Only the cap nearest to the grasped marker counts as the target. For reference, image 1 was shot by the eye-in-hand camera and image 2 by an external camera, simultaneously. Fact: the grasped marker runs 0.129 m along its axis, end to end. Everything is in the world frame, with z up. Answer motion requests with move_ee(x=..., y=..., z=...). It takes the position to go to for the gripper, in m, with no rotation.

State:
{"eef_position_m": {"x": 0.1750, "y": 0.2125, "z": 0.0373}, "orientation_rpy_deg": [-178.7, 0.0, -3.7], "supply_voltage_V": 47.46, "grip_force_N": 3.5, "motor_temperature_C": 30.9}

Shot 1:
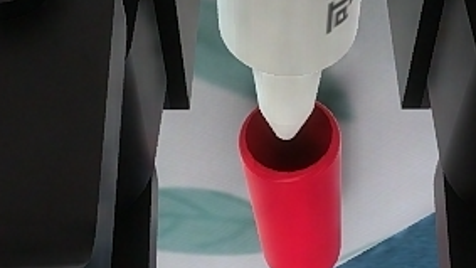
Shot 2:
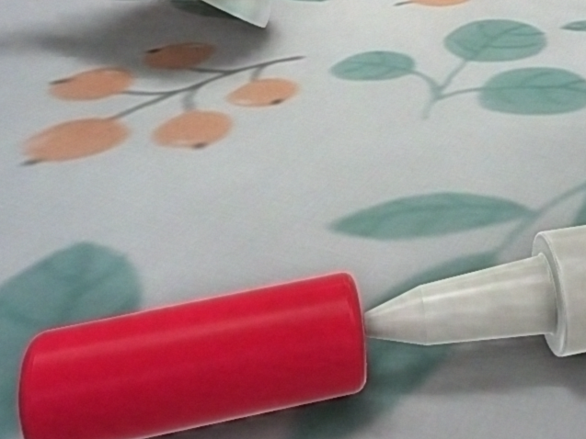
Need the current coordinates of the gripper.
{"x": 0.1750, "y": 0.2125, "z": 0.0373}
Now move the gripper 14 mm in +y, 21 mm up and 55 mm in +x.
move_ee(x=0.2300, y=0.2265, z=0.0583)
